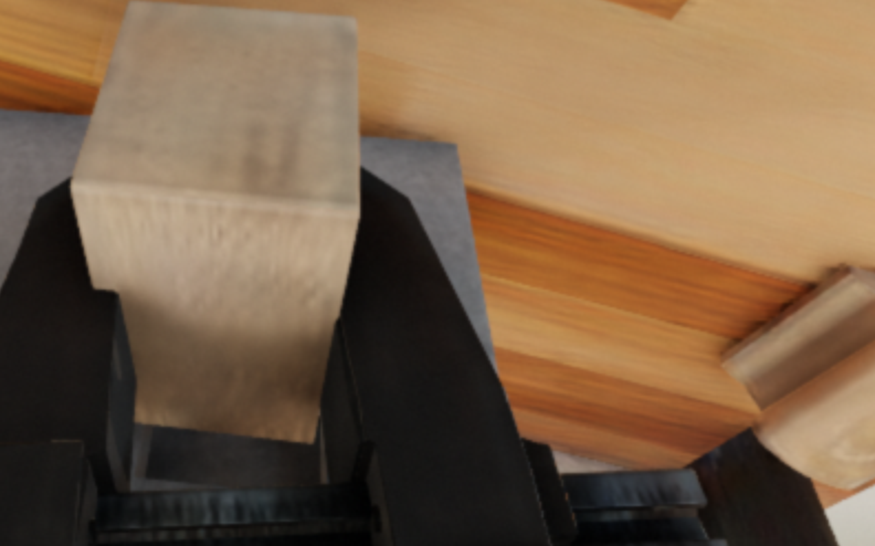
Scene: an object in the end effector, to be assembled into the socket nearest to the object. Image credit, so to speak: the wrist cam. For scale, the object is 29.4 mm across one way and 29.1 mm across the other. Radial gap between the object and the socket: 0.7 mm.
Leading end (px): (228,341)
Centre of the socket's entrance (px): (238,391)
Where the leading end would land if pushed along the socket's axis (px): (227,380)
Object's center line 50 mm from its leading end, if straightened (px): (231,124)

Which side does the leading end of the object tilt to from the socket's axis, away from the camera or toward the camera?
Away

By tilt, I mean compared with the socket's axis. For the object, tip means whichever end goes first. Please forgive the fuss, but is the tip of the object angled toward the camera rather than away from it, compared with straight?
No

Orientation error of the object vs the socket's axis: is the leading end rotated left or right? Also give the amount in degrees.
Right, 0.2°

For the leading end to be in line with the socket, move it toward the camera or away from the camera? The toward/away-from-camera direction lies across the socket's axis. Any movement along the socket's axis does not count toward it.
Toward

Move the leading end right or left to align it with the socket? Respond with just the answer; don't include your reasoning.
Right

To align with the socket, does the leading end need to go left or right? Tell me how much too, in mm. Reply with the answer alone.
Right, 1.8 mm

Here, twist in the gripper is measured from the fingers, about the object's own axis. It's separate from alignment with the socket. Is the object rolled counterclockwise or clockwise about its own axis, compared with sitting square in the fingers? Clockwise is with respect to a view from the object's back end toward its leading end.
Clockwise
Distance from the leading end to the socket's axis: 2.7 mm
